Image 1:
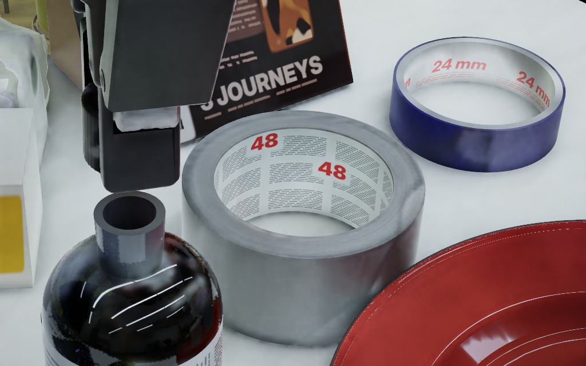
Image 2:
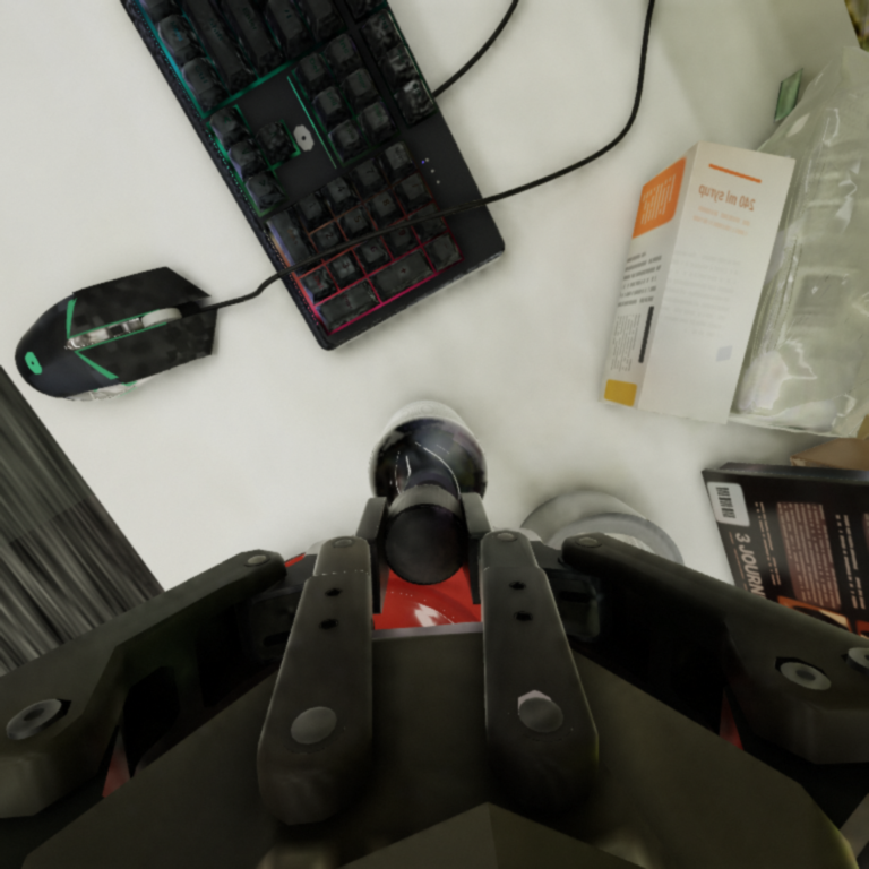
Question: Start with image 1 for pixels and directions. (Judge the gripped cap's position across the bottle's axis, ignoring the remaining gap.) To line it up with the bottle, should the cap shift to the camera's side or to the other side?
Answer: the other side
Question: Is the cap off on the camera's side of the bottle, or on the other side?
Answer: the camera's side
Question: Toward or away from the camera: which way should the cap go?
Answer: Away from the camera
